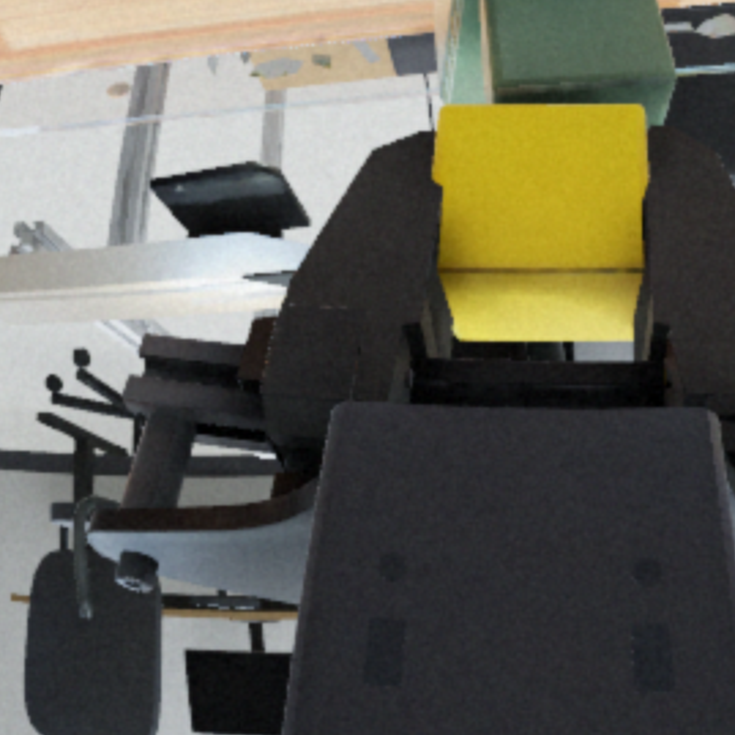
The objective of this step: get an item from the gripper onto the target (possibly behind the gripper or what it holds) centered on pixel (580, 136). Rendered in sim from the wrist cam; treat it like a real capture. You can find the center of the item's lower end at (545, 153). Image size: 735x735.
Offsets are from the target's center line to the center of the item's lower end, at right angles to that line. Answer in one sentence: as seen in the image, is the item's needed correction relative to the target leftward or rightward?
Its needed correction is rightward.
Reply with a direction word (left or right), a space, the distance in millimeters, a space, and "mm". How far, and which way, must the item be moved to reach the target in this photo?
right 6.0 mm
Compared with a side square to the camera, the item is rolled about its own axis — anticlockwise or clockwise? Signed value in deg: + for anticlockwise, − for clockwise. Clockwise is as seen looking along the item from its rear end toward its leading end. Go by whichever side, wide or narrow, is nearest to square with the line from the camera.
3
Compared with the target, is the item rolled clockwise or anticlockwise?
anticlockwise
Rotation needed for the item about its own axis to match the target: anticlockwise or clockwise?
clockwise
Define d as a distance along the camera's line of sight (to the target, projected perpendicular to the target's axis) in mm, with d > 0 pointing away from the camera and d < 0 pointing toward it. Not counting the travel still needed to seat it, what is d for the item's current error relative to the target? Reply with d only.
-3.7
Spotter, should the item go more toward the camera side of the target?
No
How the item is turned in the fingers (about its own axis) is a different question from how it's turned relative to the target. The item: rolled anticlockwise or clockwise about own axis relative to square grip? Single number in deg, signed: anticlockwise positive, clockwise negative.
2
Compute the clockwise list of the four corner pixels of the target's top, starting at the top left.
(492, 89), (680, 76), (652, 173), (494, 186)
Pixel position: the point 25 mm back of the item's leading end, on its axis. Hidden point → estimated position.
(543, 303)
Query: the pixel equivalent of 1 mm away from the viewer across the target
3.1
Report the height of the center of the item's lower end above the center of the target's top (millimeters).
4.5 mm
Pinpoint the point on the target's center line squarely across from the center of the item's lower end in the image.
(584, 159)
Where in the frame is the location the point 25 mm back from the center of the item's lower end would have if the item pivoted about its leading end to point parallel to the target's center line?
(567, 302)
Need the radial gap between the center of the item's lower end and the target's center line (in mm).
7.0 mm
